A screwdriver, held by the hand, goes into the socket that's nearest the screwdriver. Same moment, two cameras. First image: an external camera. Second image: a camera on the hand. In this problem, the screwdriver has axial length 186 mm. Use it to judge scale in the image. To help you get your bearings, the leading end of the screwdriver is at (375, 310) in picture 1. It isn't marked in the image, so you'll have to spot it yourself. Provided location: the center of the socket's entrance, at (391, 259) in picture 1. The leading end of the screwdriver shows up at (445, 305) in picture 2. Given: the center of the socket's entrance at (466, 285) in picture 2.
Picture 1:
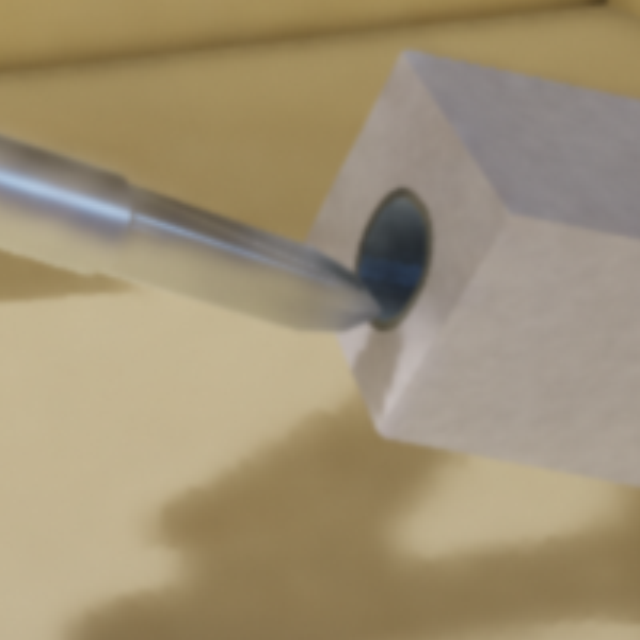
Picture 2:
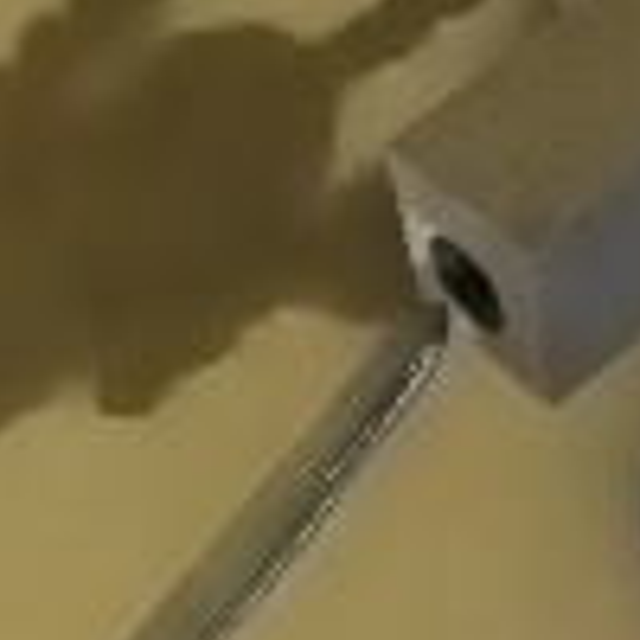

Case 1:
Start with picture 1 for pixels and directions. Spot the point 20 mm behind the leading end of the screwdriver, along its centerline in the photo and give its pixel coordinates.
(124, 230)

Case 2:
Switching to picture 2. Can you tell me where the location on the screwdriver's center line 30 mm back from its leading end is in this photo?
(252, 549)

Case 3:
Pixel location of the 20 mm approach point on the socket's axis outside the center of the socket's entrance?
(302, 409)

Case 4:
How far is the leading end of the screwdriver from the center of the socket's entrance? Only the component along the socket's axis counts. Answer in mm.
1.3 mm

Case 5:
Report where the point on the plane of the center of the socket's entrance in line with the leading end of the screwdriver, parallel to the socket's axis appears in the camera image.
(455, 297)

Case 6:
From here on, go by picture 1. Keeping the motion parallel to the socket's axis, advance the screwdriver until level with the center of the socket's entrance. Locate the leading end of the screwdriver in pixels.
(393, 314)

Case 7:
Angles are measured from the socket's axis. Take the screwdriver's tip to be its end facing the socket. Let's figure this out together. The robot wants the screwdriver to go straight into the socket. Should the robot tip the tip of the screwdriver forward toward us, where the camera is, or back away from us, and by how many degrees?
Forward toward us, 12 degrees.

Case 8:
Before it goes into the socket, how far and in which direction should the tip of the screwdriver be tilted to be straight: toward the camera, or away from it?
12° toward the camera

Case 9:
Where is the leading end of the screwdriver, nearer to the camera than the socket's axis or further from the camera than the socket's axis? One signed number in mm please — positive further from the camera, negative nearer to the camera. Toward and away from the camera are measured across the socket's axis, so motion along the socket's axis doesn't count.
-1.7

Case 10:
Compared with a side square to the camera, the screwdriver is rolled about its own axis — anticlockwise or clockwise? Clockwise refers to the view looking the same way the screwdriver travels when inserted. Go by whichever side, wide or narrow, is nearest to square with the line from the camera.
clockwise

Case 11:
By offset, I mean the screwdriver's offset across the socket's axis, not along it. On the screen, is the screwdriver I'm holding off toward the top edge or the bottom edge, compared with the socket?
bottom

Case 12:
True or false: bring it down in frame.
False

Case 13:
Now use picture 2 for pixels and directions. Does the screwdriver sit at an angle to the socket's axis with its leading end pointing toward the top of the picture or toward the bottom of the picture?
up

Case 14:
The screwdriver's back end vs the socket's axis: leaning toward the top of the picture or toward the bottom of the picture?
down

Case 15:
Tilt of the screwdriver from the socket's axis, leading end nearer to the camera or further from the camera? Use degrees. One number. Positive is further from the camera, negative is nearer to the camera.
1
